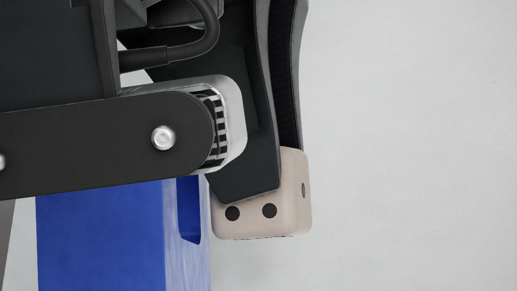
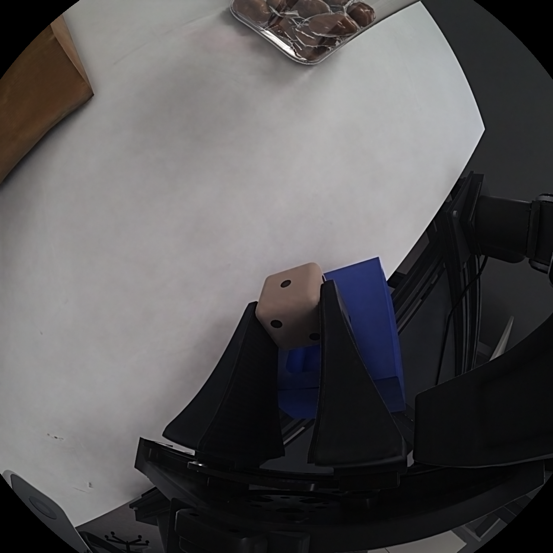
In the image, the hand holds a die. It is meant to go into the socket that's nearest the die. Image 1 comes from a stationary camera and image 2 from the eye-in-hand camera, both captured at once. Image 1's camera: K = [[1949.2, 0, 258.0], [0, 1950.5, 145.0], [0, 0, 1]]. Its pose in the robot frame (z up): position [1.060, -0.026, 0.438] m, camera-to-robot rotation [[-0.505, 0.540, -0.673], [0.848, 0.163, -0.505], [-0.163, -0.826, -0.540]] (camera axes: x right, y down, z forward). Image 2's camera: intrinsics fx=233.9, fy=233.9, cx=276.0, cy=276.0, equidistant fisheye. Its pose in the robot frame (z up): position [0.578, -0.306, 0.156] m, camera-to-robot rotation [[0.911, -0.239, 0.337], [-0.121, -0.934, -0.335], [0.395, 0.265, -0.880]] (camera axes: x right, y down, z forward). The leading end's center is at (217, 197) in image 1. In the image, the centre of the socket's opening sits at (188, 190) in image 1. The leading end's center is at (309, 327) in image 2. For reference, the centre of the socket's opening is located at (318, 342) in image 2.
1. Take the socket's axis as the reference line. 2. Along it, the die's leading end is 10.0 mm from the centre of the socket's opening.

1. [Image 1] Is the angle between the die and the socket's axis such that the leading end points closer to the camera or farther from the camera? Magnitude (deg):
Farther, 3°
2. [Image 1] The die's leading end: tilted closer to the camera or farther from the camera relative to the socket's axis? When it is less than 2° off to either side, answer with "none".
Farther
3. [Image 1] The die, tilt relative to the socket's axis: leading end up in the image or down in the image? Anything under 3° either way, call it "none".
none
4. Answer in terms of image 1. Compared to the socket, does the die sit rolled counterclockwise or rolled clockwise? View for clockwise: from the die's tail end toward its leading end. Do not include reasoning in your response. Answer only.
Counterclockwise
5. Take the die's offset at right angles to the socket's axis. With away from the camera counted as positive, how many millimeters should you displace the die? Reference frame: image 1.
-0.9 mm
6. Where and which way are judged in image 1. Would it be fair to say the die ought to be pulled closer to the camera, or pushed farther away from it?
pulled
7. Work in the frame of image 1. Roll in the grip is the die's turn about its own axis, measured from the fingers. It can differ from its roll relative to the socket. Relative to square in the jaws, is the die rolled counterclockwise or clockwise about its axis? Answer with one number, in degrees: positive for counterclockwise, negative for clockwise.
2
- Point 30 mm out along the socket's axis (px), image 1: (273, 184)
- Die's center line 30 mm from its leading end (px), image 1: (303, 190)
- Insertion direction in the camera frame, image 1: [-0.98, 0.08, 0.18]
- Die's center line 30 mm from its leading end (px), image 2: (285, 283)
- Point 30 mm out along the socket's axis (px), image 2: (293, 304)
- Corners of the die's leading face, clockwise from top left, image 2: (288, 314), (334, 303), (336, 342), (282, 353)
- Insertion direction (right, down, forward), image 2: [0.49, 0.75, 0.44]
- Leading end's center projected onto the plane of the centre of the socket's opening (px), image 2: (317, 338)
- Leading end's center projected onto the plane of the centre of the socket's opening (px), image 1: (189, 199)
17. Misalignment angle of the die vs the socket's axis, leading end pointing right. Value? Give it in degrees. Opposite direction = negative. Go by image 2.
-3
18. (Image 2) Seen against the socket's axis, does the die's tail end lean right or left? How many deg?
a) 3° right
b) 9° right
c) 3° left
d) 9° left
a
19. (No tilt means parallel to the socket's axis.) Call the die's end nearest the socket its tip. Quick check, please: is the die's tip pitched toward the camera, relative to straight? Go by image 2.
No
